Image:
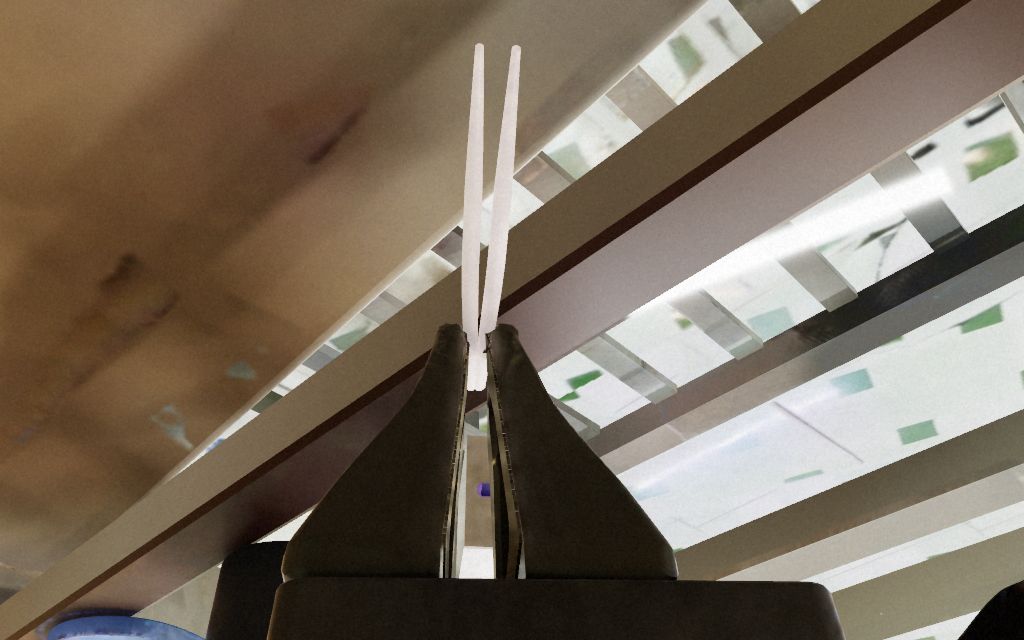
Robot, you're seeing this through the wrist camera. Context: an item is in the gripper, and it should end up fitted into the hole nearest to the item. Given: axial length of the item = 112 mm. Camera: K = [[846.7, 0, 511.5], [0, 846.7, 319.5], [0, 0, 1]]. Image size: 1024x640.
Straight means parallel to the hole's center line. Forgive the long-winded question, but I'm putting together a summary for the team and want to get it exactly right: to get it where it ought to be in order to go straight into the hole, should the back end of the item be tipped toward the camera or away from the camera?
Away

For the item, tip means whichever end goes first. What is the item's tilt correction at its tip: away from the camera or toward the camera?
The tip needs 18° toward the camera.

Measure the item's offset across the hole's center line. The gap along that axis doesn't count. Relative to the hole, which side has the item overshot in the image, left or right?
Left

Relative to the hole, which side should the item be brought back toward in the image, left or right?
Right
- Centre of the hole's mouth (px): (491, 490)
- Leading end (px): (475, 384)
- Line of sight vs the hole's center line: 31°
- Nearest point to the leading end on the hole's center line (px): (510, 385)
